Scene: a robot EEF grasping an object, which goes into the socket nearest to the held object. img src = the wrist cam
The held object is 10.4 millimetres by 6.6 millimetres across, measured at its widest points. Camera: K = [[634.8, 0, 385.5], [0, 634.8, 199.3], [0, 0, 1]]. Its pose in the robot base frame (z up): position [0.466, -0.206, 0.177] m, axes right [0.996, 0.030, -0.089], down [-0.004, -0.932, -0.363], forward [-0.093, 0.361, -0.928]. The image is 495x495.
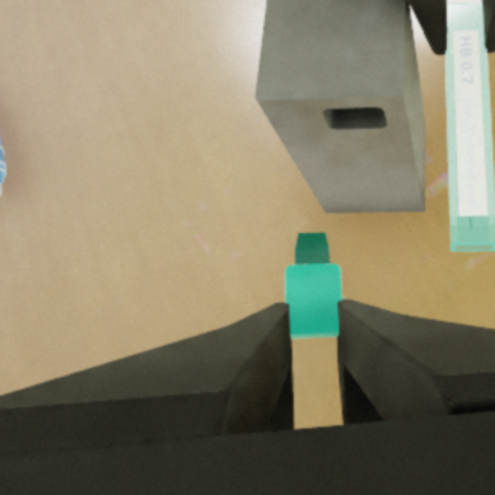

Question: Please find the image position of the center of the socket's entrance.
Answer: (355, 118)
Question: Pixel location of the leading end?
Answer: (311, 234)
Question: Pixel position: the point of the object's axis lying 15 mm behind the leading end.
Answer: (313, 311)
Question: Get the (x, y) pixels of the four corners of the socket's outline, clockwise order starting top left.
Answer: (320, 109), (382, 107), (388, 128), (329, 129)
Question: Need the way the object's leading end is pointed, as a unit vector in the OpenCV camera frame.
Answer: [-0.07, -0.93, 0.37]
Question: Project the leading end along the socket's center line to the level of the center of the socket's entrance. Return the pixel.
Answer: (321, 110)
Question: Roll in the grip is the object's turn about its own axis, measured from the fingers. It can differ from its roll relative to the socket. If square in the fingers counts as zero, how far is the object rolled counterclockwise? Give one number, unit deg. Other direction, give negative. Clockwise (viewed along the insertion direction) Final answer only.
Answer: 0.2
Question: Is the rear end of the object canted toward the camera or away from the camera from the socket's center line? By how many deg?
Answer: toward, 0.9 deg
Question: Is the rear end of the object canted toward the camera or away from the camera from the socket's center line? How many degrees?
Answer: toward, 0.9 deg
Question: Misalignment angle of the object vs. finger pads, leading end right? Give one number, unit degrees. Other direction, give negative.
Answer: 1.2
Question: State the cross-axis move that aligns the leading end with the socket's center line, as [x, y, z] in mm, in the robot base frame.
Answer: [6.7, 0.0, -4.0]
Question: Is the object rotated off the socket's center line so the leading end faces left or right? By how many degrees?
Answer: left, 5.6 deg
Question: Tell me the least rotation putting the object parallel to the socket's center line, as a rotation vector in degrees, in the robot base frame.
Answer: [0, 0, -6]
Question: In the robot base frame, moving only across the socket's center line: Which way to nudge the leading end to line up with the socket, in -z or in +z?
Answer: -z
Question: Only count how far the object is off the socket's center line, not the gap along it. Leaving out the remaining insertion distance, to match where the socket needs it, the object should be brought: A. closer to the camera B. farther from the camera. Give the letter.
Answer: B
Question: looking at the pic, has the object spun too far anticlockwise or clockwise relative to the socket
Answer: clockwise
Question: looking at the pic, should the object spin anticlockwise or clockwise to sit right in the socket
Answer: anticlockwise
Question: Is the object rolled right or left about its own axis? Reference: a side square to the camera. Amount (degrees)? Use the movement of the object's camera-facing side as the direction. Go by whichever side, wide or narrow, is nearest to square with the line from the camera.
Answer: right, 0.6 deg
